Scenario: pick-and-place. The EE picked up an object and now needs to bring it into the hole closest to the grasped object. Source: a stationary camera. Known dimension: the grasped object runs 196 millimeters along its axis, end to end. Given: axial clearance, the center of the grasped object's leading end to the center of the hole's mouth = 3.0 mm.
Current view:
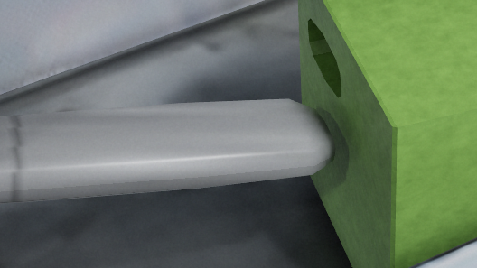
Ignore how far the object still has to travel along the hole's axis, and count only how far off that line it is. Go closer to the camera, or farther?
Farther.

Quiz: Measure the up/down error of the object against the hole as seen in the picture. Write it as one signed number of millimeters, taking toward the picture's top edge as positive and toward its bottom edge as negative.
-14.7 mm

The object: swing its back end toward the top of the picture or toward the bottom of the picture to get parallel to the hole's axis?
down

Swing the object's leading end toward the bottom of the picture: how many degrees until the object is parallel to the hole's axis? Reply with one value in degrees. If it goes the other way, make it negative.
-8.8

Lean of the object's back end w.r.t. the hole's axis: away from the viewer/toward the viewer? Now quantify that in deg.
toward, 7.5 degrees
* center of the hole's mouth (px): [324, 57]
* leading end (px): [327, 134]
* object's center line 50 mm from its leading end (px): [60, 153]
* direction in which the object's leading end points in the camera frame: [0.90, -0.04, 0.44]
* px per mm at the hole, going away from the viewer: 1.2
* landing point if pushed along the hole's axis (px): [342, 130]
